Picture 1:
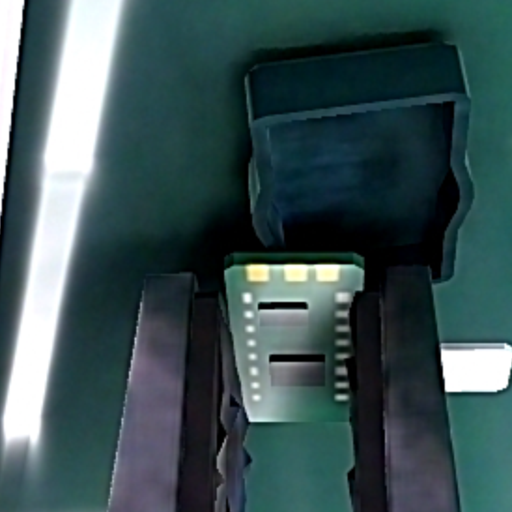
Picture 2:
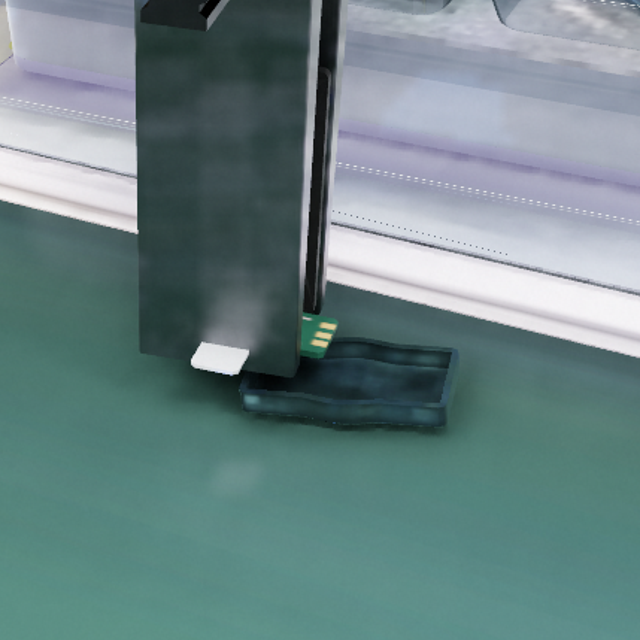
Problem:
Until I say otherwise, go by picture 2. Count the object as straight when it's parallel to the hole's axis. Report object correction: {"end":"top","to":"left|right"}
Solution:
{"end":"top","to":"left"}
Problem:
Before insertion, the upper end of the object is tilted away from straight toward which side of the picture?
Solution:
Right
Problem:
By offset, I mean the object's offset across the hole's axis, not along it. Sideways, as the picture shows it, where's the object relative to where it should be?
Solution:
Too far left
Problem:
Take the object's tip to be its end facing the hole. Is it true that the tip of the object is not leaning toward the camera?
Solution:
No
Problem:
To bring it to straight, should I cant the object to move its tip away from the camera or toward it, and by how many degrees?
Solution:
Tip away from the camera, 5°
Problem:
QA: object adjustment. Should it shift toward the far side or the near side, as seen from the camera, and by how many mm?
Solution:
Near side, 11.3 mm
